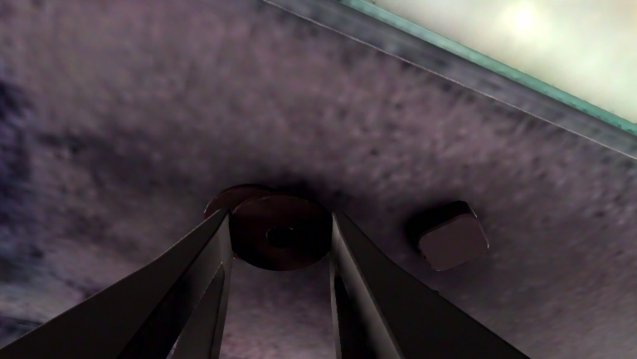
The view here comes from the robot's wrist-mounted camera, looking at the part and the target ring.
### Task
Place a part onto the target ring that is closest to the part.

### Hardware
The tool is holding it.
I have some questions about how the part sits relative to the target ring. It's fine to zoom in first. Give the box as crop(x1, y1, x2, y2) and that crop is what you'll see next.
crop(180, 90, 440, 350)
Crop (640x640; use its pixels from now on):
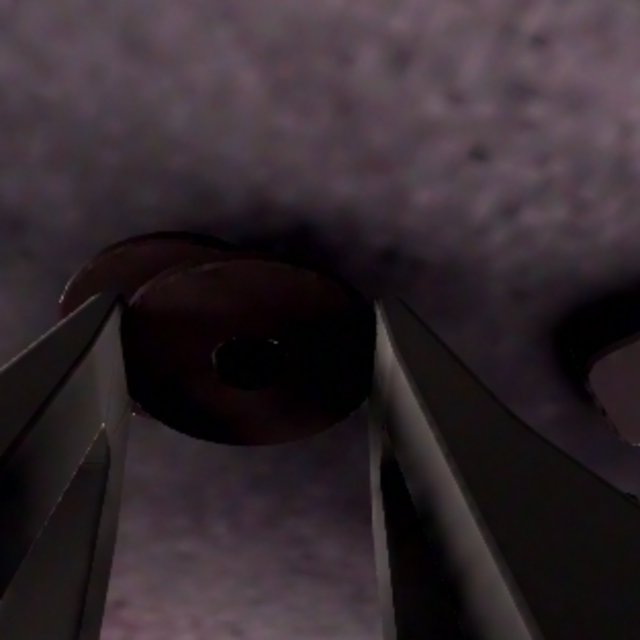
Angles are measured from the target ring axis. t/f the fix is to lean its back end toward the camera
true
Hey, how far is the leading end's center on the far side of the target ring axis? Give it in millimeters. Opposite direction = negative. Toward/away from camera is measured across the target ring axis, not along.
-7.8
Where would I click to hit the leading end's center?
[250, 349]
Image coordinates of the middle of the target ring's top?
[178, 338]
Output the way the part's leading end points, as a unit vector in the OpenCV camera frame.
[-0.04, -0.63, 0.78]
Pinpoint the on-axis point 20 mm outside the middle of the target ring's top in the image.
[161, 463]
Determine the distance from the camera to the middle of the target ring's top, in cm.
11.7 cm
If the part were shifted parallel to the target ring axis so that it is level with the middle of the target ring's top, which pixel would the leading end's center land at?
[252, 294]
